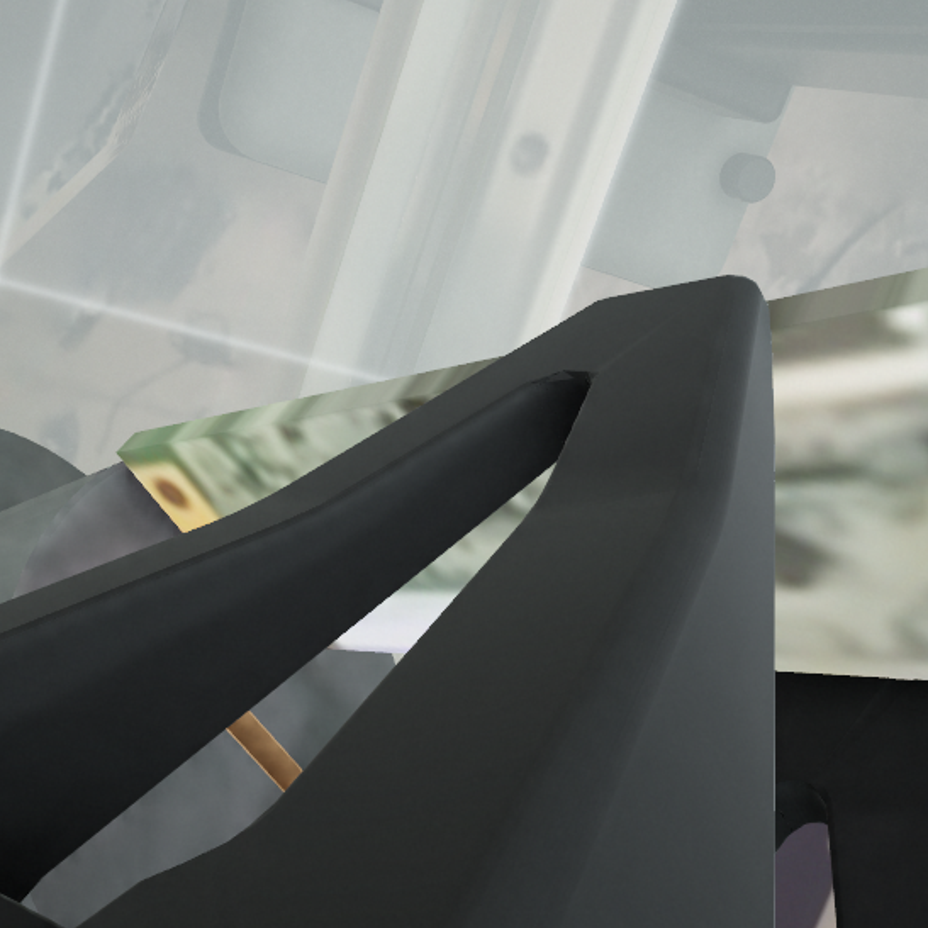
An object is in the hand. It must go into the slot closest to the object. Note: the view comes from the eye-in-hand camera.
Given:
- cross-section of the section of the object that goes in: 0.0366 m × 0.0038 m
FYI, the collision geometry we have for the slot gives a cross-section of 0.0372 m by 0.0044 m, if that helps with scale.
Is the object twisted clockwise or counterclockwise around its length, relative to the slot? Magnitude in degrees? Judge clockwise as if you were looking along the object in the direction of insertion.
0°

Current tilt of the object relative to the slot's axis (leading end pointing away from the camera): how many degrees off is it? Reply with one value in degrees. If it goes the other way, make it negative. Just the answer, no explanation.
16

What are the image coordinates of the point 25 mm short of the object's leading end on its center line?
[329, 537]

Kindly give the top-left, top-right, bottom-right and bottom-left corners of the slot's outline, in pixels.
[171, 625], [331, 804], [322, 832], [156, 651]

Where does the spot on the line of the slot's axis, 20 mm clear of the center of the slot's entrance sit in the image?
[372, 702]

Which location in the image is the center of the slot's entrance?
[249, 732]

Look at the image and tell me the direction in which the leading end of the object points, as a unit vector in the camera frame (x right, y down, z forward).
[-0.71, 0.12, 0.69]

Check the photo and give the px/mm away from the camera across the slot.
5.1

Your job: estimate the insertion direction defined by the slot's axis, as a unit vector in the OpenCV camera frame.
[-0.84, 0.32, 0.44]

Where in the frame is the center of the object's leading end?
[208, 543]

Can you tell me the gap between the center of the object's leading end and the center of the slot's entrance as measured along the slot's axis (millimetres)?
2.6

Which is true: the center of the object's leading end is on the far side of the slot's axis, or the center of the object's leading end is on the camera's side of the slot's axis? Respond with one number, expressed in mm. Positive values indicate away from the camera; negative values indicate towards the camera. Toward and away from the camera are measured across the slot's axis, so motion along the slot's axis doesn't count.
-1.5

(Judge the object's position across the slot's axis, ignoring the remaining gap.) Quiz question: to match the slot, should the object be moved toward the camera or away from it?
Away from it

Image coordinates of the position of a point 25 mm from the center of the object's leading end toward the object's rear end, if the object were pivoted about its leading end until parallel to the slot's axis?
[359, 490]

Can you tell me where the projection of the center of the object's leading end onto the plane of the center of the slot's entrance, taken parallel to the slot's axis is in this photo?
[194, 548]

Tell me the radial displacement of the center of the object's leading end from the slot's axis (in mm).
25.3
